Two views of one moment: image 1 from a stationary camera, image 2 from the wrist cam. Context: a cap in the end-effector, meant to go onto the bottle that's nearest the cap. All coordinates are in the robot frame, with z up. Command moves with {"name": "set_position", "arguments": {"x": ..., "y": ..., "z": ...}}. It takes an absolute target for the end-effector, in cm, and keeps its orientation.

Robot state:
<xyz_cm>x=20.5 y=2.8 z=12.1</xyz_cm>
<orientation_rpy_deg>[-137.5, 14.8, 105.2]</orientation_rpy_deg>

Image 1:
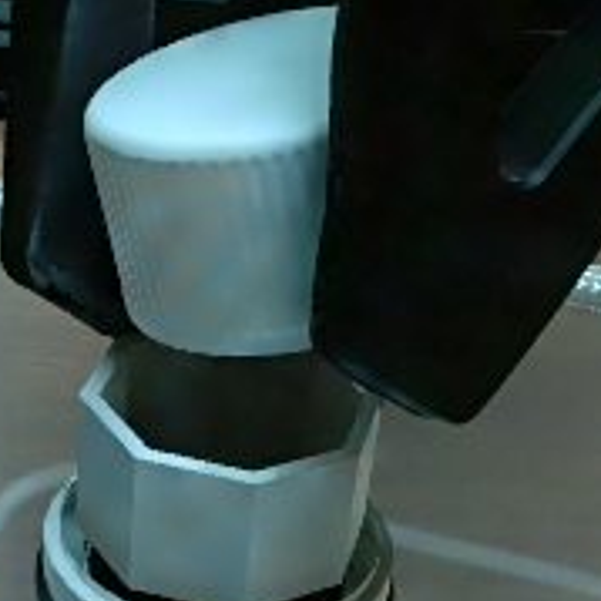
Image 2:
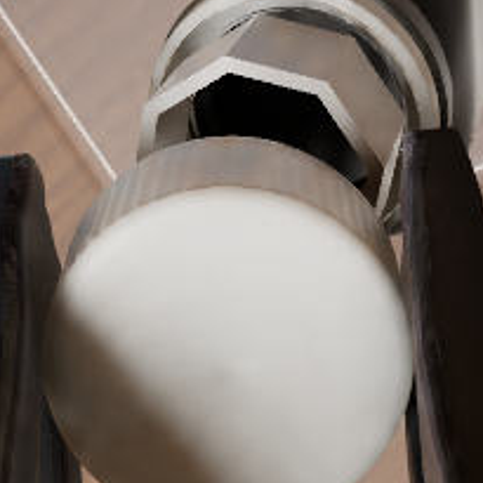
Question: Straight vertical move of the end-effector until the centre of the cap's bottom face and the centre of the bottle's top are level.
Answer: {"name": "set_position", "arguments": {"x": 20.5, "y": 2.8, "z": 11.2}}

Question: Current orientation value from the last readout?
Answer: [-137.5, 14.8, 105.2]

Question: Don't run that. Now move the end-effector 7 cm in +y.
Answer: {"name": "set_position", "arguments": {"x": 20.5, "y": 9.8, "z": 12.1}}
